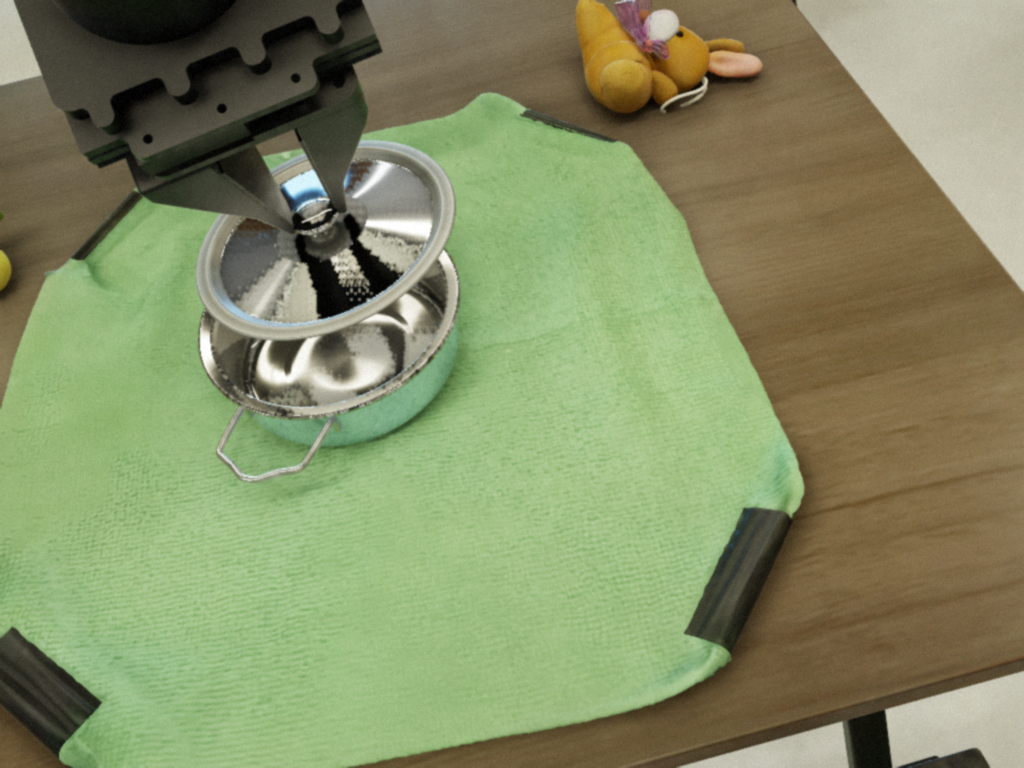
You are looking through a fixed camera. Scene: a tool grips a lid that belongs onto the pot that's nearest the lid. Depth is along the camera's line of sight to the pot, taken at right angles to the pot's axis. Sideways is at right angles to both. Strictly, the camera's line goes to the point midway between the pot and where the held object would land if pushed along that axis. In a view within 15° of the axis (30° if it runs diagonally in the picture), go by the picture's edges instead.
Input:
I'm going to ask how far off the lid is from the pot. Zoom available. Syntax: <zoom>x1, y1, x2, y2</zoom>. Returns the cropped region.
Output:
<zoom>90, 120, 630, 660</zoom>
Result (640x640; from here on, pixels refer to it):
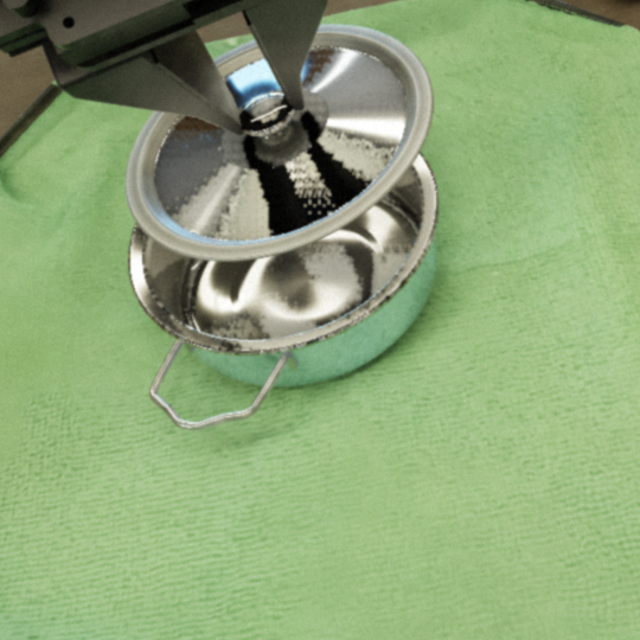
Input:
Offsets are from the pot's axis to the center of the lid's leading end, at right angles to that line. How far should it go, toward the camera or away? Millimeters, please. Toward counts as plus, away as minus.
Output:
+11.1 mm
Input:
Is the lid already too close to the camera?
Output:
No
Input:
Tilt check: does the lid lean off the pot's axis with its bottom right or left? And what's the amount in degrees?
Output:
Right, 5°
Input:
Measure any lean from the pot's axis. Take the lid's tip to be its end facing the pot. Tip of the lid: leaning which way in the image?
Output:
Right
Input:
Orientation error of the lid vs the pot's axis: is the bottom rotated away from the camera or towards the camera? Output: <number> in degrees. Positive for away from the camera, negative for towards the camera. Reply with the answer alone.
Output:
-2
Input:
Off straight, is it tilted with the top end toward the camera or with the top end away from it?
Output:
Top away
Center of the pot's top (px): [282, 220]
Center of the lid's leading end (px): [279, 138]
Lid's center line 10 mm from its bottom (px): [266, 114]
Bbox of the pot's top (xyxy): [127, 109, 436, 353]
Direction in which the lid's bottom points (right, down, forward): [0.22, 0.58, 0.78]
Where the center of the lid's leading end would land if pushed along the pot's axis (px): [300, 187]
